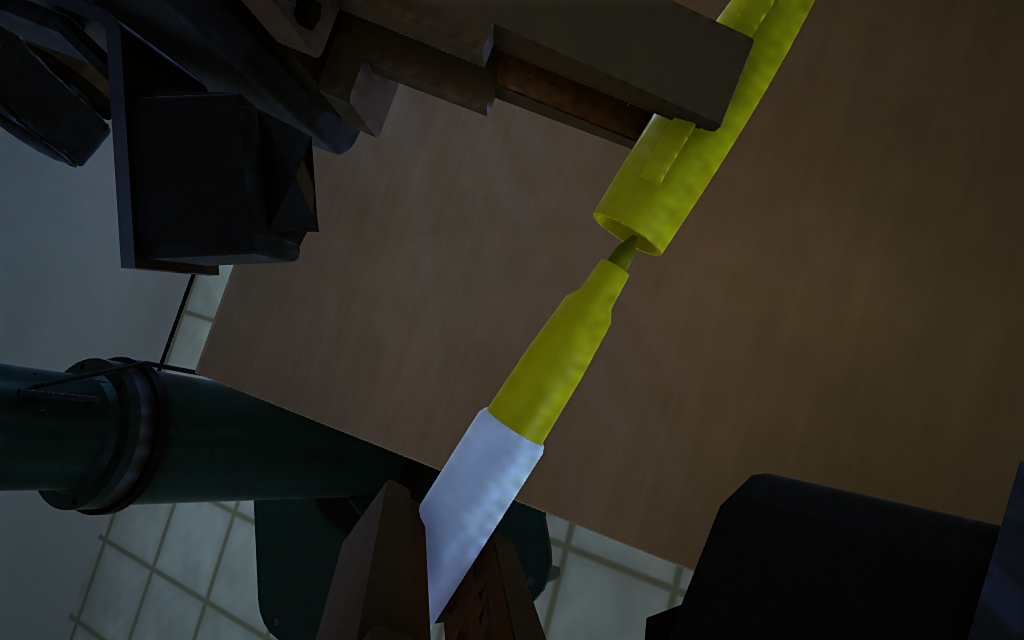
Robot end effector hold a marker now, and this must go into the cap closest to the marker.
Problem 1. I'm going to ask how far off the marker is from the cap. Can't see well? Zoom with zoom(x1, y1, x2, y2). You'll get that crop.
zoom(510, 180, 710, 380)
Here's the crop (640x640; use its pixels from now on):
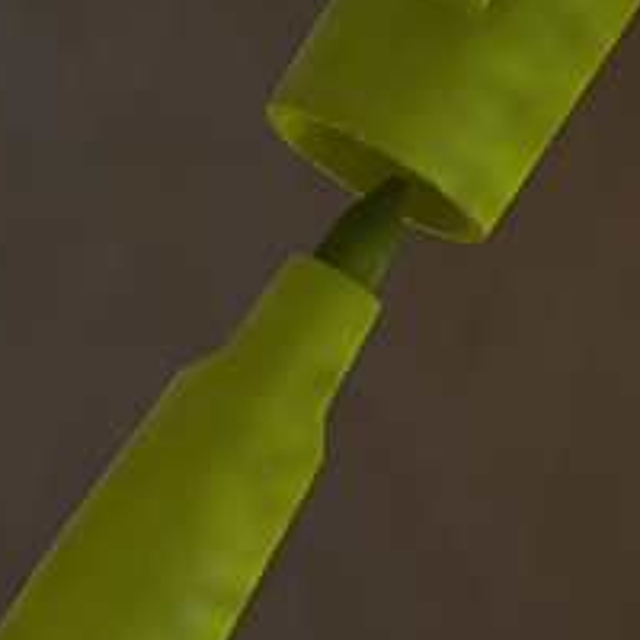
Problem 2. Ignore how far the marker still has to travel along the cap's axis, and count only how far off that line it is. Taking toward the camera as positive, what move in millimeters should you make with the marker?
-3 mm
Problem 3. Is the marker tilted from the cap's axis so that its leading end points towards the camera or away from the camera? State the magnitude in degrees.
2° away
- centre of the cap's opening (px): (373, 175)
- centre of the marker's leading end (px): (400, 179)
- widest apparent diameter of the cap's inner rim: 223 px
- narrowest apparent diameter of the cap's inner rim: 45 px
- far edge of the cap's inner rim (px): (362, 194)
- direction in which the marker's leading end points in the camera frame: [0.54, -0.84, 0.02]
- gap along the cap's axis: 0 mm
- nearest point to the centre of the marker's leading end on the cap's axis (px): (371, 178)
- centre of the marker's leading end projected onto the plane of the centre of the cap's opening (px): (402, 176)
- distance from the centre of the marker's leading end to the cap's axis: 4 mm
